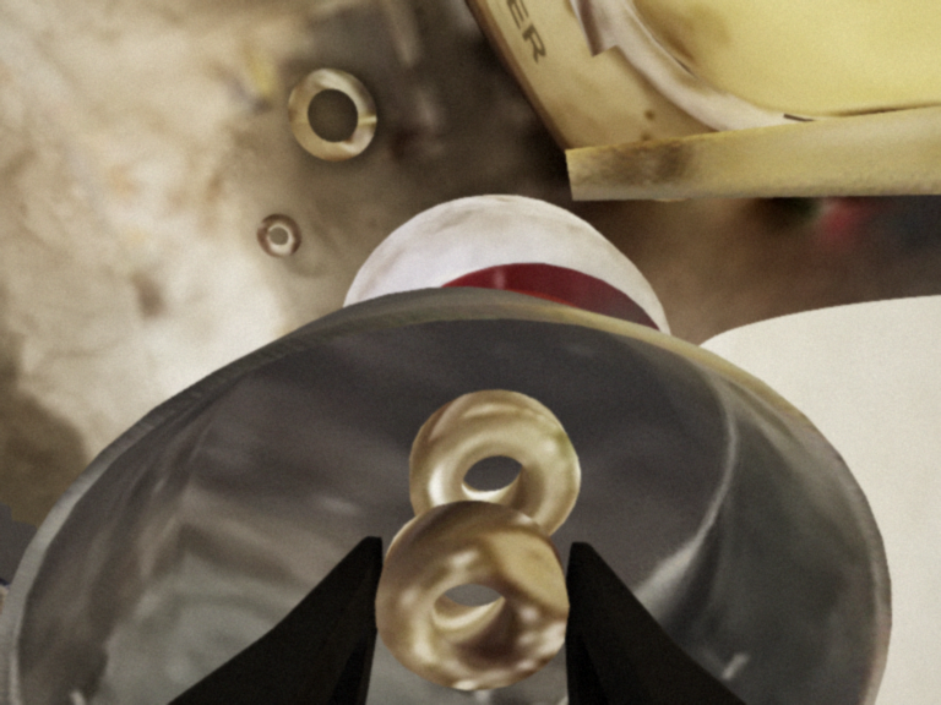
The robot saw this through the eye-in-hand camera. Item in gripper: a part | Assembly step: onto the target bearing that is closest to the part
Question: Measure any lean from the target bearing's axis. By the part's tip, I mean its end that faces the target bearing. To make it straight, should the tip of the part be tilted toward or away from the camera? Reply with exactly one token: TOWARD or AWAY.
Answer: TOWARD
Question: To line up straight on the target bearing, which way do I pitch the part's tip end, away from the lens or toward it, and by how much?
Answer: Toward the lens, 2°
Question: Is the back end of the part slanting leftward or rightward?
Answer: It slants leftward.
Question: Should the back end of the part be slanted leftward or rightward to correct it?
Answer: It should be slanted rightward.
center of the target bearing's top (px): [496, 485]
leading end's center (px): [473, 577]
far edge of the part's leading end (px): [488, 646]
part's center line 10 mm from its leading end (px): [471, 616]
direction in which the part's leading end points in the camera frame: [0.04, -0.34, 0.94]
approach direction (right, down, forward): [-0.10, -0.34, 0.93]
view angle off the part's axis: 40°
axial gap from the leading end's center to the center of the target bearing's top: 28 mm
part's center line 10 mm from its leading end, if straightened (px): [479, 616]
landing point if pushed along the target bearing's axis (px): [460, 495]
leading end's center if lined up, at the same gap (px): [517, 565]
